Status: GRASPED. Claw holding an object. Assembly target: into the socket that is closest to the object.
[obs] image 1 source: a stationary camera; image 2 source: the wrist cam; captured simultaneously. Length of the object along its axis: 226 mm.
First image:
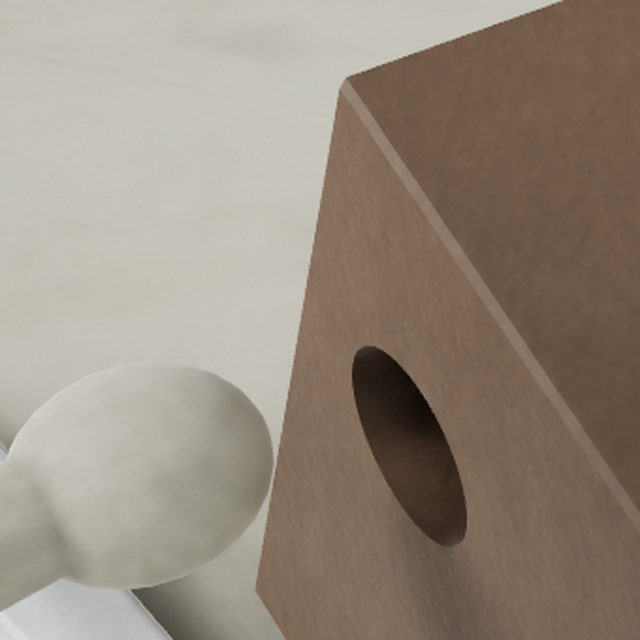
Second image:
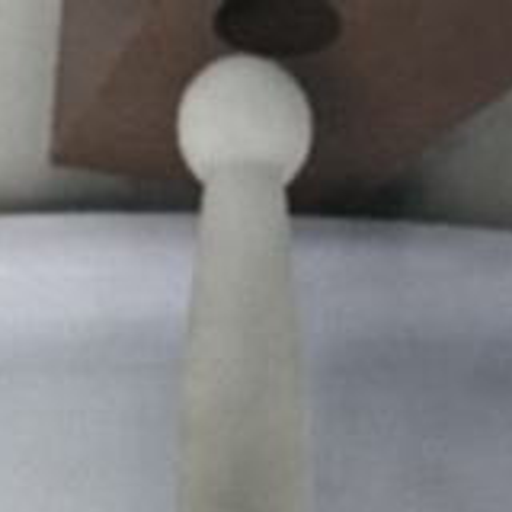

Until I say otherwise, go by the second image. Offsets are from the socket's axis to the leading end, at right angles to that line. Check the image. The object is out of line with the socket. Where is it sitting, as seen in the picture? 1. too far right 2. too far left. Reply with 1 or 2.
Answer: 2
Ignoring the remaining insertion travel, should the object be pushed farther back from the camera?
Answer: Yes.
